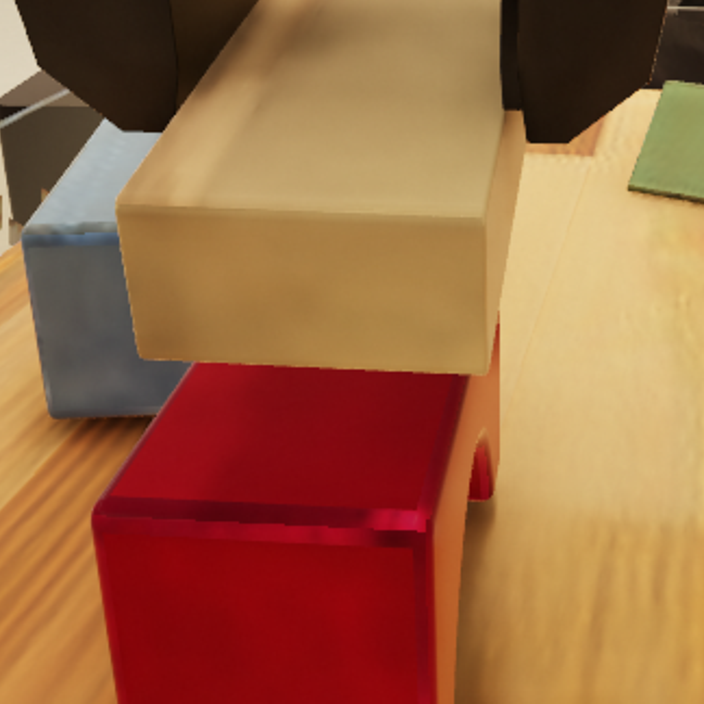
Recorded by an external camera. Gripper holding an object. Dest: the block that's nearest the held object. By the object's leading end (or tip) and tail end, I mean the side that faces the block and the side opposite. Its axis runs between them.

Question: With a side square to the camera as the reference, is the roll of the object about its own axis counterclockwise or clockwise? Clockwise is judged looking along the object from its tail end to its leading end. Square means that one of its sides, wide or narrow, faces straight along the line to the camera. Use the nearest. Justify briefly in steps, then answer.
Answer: Across its leading end, its midline runs from [248, 168] to [521, 178]
Square to the camera, that would run from [243, 182] to [520, 164]
So it's rolled about 12° clockwise
Answer: clockwise
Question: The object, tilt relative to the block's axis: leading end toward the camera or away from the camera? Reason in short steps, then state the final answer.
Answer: Leading end at [383, 173]
10 mm back along its center line: [376, 72]
If it were straight, that would be at [379, 66]
The difference has a component of 4.6 px toward the camera
At about 2.76 px/mm, that's 4.6 / 2.76 = 1.7 mm
Its tail end leans asin(1.7 / 10) = 10° that way, so its leading end points away from the camera
Answer: away
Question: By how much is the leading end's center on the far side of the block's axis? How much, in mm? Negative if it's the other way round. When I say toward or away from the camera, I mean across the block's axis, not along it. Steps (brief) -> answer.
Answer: Leading end at [383, 173], block at [334, 349]
Gap along the axis ≈ 21.7 mm
Pushed straight on, it lands at [391, 383]
Its miss has a component of 36.6 px toward the camera
Scale that way ≈ 4.57 px/mm
Offset = 36.6 / 4.57 = 8.0 mm
Answer: -8.0
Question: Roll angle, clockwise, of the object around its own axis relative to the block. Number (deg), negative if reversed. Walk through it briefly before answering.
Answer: Across its leading end, its midline runs from [248, 168] to [521, 178]
Matched to the block, that would run from [247, 168] to [521, 177]
So it's rolled about 0°
Answer: 0
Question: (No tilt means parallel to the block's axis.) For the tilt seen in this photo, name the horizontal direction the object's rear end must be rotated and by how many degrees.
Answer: Right, 2°
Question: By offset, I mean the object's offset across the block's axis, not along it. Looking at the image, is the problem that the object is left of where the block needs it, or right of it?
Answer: It's right of it.
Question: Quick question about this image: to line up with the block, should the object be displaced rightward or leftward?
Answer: It should be displaced leftward.
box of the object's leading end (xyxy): [138, 43, 542, 381]
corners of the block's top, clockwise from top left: [271, 238], [501, 245], [433, 526], [78, 509]
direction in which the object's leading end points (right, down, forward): [0.01, 0.85, 0.52]
